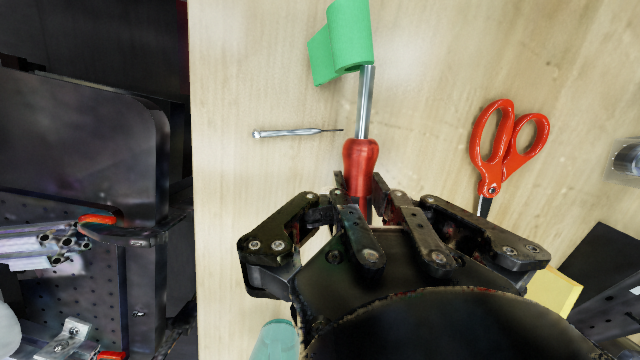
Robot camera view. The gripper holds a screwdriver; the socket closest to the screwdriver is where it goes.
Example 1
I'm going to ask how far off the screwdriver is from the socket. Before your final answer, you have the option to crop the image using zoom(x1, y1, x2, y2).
zoom(330, 20, 430, 120)
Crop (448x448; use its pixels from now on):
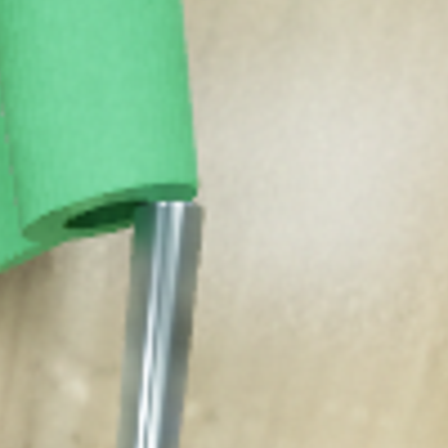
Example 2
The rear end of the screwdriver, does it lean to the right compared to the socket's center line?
No
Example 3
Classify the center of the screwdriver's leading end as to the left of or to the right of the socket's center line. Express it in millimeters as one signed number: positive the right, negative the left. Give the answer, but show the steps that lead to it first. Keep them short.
Leading end at (169, 207), socket at (107, 215)
Gap along the axis ≈ 2.1 mm
Pushed straight in, it lands at (167, 192)
Its miss has a component of 62.7 px to the right
Scale that way ≈ 6.63 px/mm
Offset = 62.7 / 6.63 = 9.5 mm
Final answer: 9.5
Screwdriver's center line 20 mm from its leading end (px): (157, 347)
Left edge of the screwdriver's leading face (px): (134, 208)
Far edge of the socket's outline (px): (110, 224)
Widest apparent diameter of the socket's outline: 93 px
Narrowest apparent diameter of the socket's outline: 21 px
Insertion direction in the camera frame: [-0.18, -0.94, -0.27]
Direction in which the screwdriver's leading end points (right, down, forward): [0.02, -0.95, -0.32]
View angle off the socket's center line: 78°
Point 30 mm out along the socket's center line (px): (130, 408)
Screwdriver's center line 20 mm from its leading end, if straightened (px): (183, 345)
